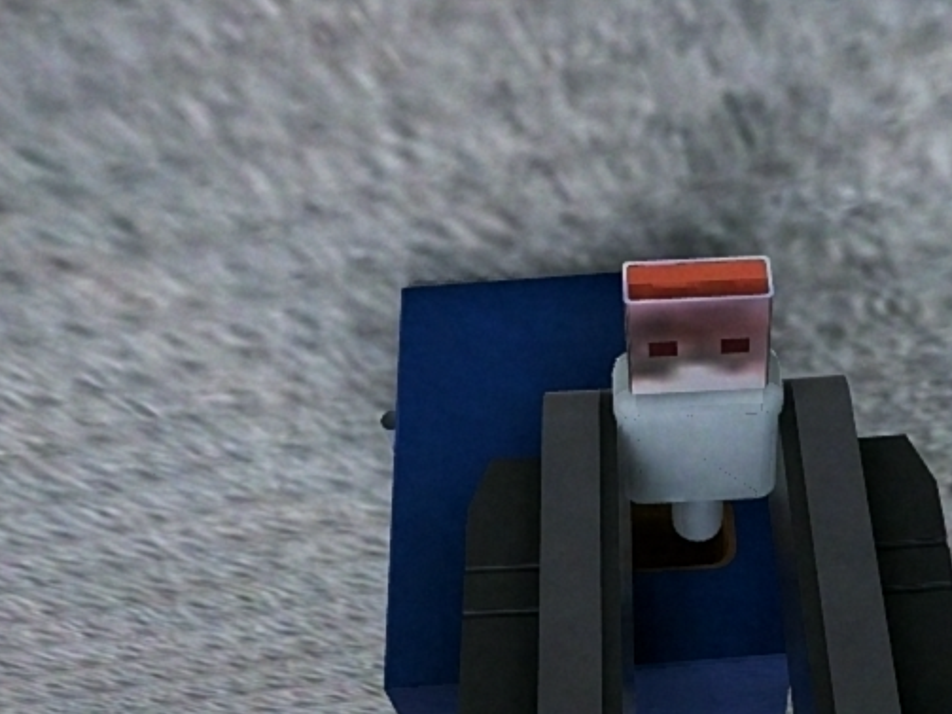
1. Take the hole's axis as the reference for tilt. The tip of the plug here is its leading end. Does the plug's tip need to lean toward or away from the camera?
It needs to lean away from the camera.

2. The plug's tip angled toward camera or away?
toward

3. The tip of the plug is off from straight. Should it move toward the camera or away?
away

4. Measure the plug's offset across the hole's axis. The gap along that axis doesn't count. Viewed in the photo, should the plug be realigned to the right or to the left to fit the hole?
Left
